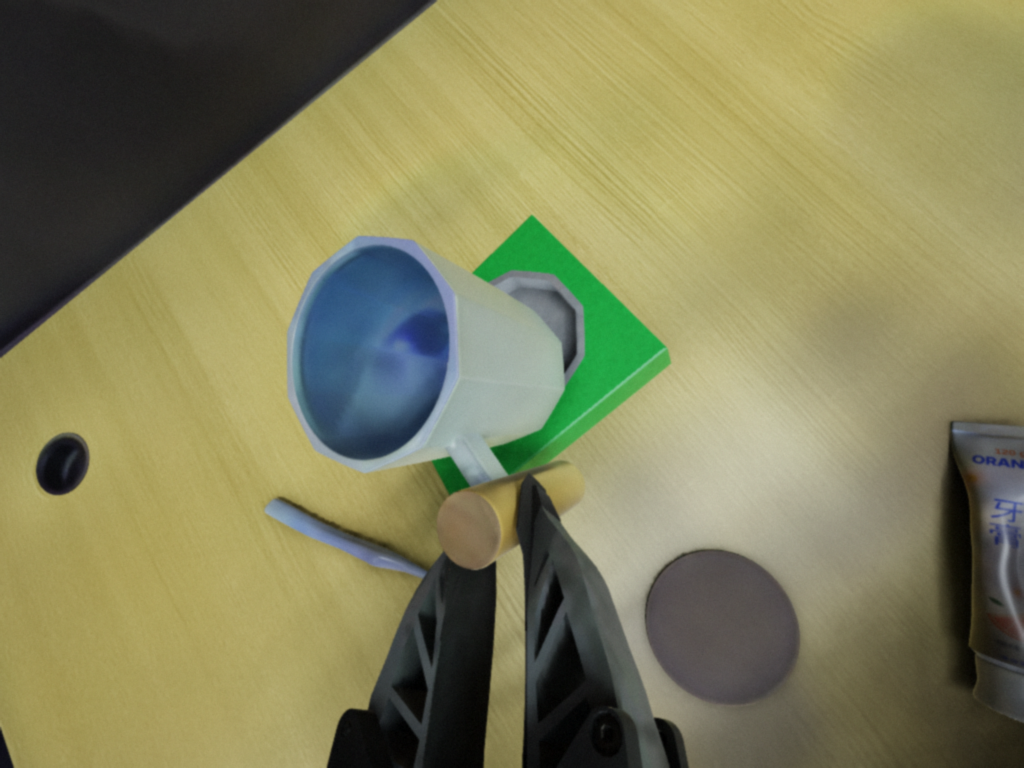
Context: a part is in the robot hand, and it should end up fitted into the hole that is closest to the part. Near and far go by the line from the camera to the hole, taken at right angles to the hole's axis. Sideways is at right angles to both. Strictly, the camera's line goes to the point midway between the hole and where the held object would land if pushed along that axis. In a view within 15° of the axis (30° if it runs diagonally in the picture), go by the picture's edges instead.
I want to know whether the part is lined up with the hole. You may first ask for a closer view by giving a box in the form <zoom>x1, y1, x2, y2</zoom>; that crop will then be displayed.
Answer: <zoom>260, 230, 620, 590</zoom>
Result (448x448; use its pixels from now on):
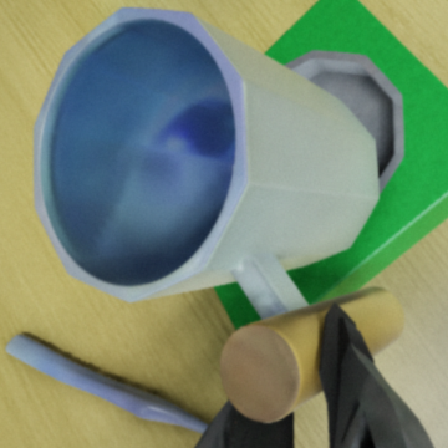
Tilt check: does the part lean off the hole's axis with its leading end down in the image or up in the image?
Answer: up
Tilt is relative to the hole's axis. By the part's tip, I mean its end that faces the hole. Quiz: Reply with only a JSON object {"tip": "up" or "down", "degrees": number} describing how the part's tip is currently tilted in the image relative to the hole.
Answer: {"tip": "up", "degrees": 8.8}
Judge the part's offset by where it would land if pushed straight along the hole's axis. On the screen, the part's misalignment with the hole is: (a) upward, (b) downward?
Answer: (b) downward
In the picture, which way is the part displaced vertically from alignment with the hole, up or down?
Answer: Down
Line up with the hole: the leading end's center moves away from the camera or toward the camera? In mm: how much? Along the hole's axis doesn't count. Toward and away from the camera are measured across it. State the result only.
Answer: away, 11.7 mm
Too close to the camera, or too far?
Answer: Too close.
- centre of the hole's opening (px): [310, 138]
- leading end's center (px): [299, 178]
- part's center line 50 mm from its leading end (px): [236, 168]
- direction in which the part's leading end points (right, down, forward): [0.44, 0.05, 0.89]
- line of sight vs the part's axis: 28.4°
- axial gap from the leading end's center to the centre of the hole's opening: 8.7 mm
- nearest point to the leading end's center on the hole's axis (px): [303, 133]
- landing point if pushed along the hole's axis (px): [307, 183]
